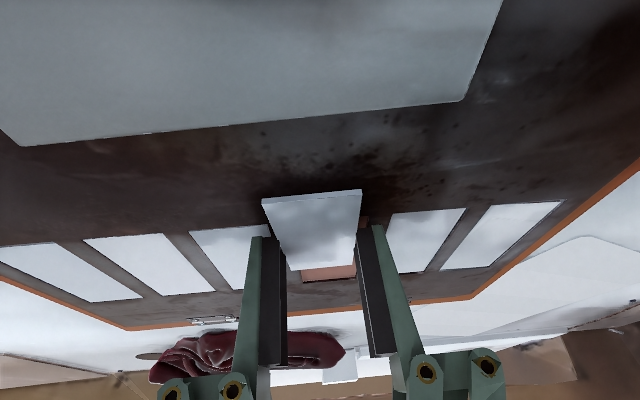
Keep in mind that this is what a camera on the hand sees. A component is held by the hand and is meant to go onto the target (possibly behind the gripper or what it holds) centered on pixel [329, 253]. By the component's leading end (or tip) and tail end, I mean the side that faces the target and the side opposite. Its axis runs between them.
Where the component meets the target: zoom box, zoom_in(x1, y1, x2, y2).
zoom_in(130, 10, 490, 370)
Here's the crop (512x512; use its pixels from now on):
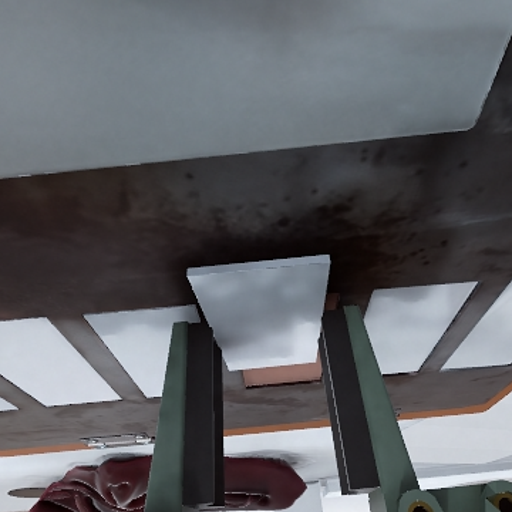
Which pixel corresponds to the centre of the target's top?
(283, 345)
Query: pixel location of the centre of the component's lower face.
(266, 323)
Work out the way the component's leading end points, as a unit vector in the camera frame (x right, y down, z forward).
[-0.09, -0.85, 0.52]
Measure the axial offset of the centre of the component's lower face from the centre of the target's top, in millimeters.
6 mm
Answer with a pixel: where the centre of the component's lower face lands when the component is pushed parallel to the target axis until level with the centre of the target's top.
(265, 308)
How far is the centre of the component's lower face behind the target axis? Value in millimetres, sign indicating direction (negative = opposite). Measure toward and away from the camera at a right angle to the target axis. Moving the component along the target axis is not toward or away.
-29
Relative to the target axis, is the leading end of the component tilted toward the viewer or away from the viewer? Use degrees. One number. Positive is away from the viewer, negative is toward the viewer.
-5
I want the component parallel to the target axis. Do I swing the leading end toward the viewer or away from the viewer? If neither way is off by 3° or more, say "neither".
away
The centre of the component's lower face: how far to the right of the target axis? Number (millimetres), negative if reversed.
-5
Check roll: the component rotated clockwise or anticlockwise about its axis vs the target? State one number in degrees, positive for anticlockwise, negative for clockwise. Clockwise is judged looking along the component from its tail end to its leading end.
2
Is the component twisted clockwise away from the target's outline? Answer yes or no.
No
